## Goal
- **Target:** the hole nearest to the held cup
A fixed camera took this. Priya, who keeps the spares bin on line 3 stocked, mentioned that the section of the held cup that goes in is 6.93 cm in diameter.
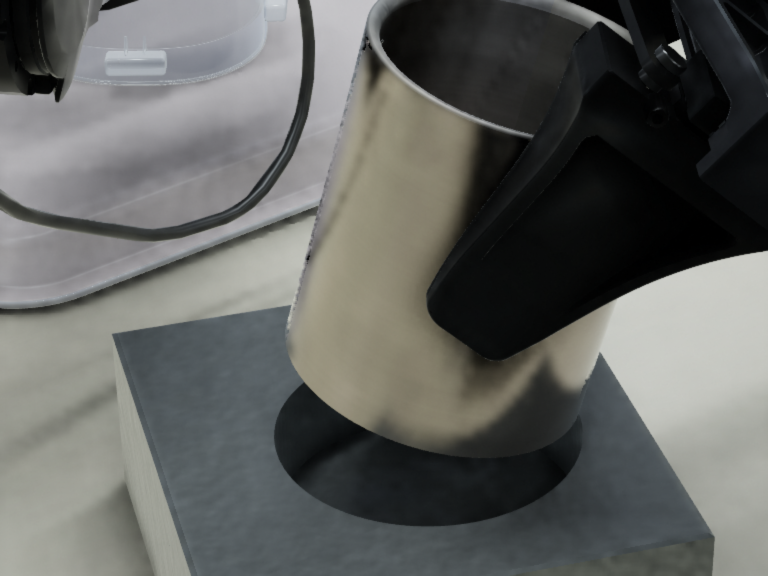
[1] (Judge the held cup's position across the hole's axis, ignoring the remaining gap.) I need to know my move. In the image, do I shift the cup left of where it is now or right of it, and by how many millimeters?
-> Left of it, 1 mm
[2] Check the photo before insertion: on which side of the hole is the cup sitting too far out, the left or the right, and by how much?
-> The right, 1 mm
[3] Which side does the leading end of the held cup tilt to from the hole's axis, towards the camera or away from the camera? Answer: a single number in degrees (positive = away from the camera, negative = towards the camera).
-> 0
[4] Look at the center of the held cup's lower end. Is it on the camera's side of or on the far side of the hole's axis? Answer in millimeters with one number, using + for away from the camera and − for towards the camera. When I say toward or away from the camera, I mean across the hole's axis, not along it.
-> 6
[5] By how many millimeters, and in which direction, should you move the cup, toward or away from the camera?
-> 6 mm toward the camera
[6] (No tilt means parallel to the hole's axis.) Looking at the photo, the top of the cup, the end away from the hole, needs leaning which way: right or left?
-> left
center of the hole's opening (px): (428, 430)
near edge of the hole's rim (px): (428, 526)
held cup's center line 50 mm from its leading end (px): (491, 177)
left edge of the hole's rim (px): (274, 431)
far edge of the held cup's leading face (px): (432, 282)
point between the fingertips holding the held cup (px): (449, 226)
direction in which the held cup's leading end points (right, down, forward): [-0.24, 0.82, 0.52]
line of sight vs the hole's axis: 54°
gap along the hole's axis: 14 mm
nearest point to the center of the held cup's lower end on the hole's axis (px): (427, 379)
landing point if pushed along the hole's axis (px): (434, 414)
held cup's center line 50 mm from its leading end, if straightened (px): (432, 172)
